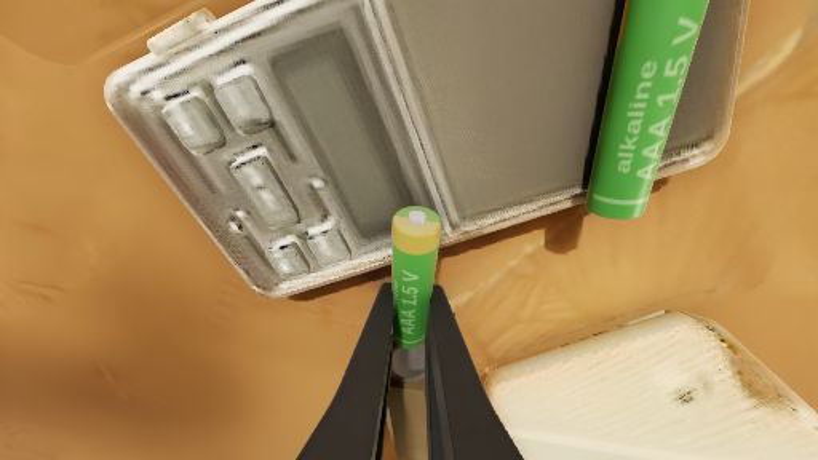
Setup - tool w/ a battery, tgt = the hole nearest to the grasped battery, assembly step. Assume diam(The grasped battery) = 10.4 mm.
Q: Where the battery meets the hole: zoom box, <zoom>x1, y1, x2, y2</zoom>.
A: <zoom>300, 210, 500, 410</zoom>
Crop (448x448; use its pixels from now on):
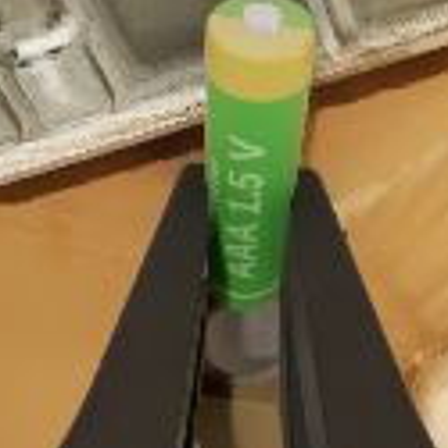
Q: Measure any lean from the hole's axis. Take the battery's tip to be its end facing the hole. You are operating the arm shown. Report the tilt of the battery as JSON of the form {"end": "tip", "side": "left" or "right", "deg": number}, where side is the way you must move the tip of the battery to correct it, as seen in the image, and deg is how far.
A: {"end": "tip", "side": "right", "deg": 5}
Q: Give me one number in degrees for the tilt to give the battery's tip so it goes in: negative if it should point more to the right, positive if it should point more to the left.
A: -5°
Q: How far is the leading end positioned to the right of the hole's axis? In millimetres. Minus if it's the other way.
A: 0.4
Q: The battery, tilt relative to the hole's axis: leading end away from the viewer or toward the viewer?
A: Away
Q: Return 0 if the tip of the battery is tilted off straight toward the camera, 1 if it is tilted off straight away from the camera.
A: 1
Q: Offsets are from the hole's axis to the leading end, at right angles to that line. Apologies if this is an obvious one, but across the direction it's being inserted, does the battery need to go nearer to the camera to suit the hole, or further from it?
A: nearer
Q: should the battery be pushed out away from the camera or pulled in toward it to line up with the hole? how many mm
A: pulled in toward the camera, 3.5 mm
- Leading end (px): (243, 276)
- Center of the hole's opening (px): (246, 336)
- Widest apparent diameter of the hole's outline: 87 px
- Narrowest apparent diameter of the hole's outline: 74 px
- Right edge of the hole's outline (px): (289, 332)
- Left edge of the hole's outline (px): (203, 341)
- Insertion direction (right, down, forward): [0.06, 0.87, 0.49]
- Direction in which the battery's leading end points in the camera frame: [-0.04, 0.76, 0.64]
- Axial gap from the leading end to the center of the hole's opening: 7.6 mm
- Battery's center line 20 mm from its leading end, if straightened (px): (233, 159)
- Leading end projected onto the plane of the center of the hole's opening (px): (247, 314)
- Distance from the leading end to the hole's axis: 3.6 mm
